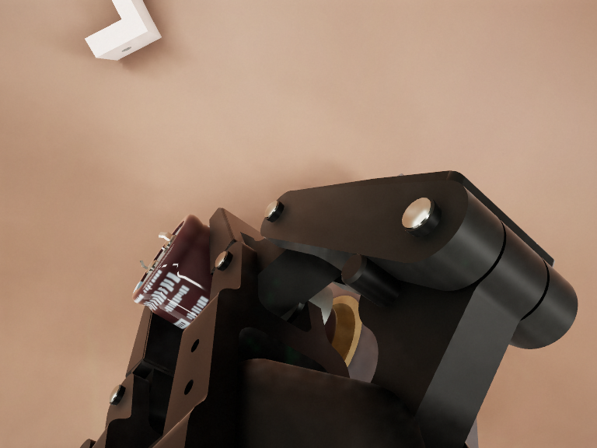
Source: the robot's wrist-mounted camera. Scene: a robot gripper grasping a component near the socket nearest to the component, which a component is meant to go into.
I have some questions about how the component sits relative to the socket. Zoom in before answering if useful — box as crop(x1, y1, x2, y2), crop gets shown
crop(30, 78, 400, 448)
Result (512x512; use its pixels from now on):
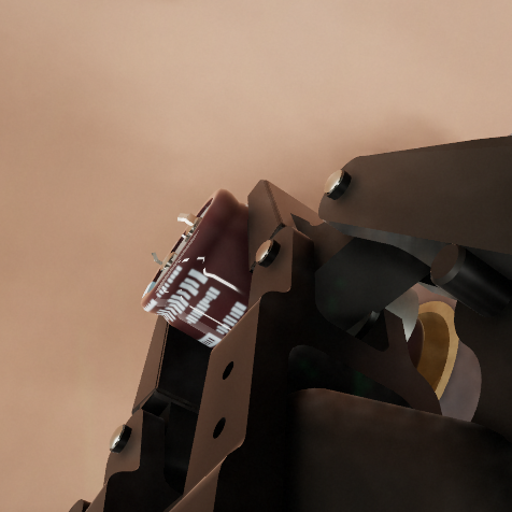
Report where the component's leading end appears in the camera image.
[385, 370]
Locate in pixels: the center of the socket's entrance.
[397, 378]
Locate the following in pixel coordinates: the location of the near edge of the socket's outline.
[430, 399]
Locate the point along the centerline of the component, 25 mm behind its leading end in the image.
[306, 322]
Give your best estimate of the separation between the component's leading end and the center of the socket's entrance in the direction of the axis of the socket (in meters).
0.002
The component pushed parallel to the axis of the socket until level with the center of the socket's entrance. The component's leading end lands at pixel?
[392, 375]
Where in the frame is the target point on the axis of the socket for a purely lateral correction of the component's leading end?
[390, 373]
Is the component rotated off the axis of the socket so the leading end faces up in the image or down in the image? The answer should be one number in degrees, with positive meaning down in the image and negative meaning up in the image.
-1
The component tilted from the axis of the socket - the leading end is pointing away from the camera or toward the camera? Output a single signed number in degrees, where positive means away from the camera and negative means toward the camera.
0
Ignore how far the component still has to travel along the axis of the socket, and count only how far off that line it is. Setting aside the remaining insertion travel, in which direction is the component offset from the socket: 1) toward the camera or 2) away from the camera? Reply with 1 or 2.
2
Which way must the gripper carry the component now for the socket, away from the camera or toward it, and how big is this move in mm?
Toward the camera, 3 mm.
